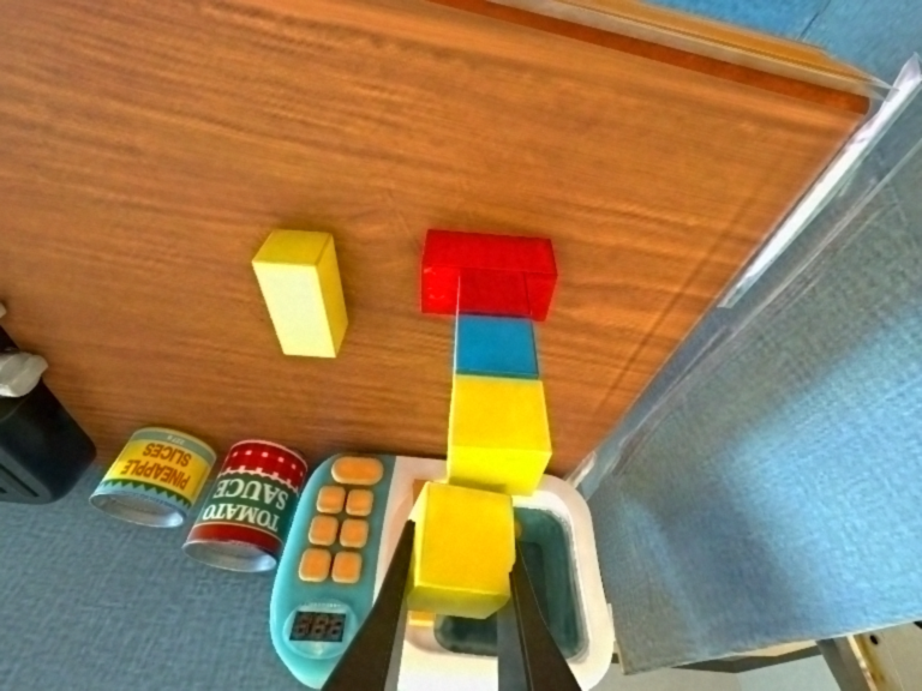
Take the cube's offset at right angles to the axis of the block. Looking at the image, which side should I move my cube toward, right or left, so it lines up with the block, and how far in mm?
Right, 12 mm
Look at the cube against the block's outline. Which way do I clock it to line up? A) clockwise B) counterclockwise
B
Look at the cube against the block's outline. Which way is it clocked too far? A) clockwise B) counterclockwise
A
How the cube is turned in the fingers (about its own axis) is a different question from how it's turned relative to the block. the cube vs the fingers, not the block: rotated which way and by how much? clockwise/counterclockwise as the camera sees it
clockwise, 12°
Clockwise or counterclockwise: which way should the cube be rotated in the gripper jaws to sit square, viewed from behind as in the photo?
Counterclockwise
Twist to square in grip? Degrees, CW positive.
-12°
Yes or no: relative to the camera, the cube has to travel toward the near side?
Yes
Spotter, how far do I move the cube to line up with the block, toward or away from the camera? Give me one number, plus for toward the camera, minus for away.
+16 mm
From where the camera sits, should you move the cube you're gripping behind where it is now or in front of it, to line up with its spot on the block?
In front
